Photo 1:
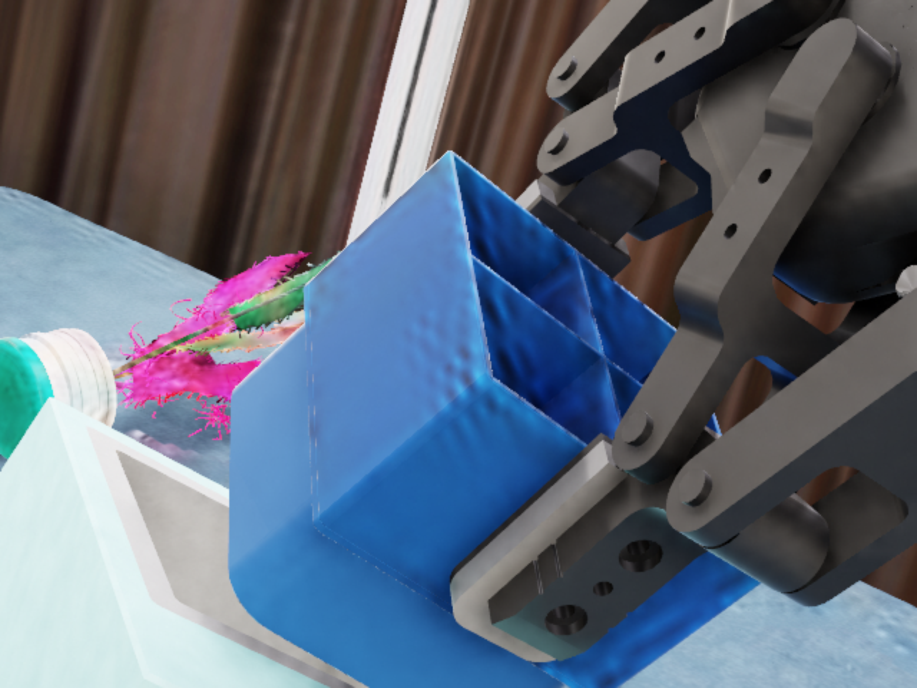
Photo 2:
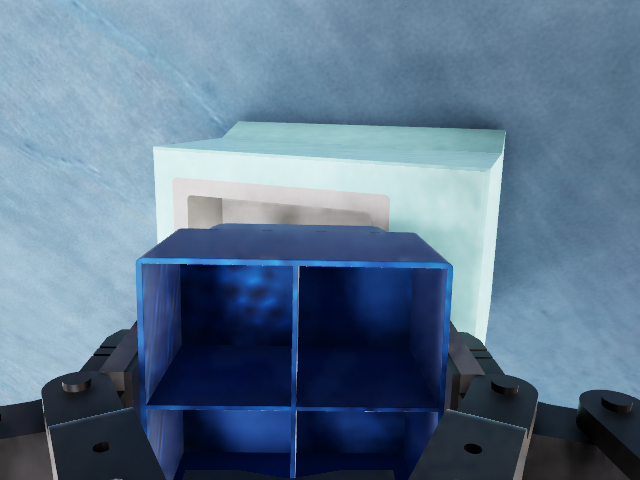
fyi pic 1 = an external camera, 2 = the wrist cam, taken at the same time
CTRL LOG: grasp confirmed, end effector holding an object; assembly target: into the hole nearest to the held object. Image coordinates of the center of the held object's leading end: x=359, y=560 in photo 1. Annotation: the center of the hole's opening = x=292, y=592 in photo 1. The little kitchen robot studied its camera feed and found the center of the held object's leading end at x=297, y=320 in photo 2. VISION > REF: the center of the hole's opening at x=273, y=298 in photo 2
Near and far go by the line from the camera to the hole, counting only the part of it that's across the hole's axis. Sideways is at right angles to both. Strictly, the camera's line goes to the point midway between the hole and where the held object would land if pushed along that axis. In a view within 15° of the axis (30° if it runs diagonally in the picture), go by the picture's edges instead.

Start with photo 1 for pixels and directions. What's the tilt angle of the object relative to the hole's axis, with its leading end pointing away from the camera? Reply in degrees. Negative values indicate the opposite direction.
18
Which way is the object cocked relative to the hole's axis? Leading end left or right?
Left
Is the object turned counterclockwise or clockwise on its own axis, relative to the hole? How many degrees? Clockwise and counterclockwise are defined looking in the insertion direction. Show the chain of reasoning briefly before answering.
Across its leading end, its midline runs from x=228, y=479 to x=479, y=634
Matched to the hole, that would run from x=228, y=477 to x=479, y=636
So it's rolled about 1° counterclockwise
=> Counterclockwise, 1°
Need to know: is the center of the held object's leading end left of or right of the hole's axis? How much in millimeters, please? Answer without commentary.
Right, 6.9 mm
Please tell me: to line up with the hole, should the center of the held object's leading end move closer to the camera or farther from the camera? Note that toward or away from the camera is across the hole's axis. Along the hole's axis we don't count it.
Farther
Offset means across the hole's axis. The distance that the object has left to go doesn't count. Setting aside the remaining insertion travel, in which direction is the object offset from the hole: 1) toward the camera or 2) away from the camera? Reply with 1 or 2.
1
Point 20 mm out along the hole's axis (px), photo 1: x=351, y=504
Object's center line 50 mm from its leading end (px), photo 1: x=562, y=391
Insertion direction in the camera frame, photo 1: [-0.56, 0.82, 0.09]
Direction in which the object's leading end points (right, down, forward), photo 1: [-0.70, 0.61, 0.38]
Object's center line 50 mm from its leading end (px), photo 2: x=294, y=389
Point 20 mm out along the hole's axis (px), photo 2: x=246, y=318
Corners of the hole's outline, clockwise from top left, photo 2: x=187, y=194, x=371, y=212, x=362, y=404, x=192, y=368
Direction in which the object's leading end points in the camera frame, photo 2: [-0.03, -0.18, 0.98]
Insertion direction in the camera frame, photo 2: [0.35, -0.22, 0.91]
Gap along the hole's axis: 15.2 mm
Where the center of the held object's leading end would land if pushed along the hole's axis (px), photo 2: x=314, y=304
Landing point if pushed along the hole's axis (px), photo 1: x=312, y=629
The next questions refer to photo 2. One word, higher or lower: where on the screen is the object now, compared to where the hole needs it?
lower
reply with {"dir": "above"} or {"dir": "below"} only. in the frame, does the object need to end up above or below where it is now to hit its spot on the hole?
{"dir": "above"}
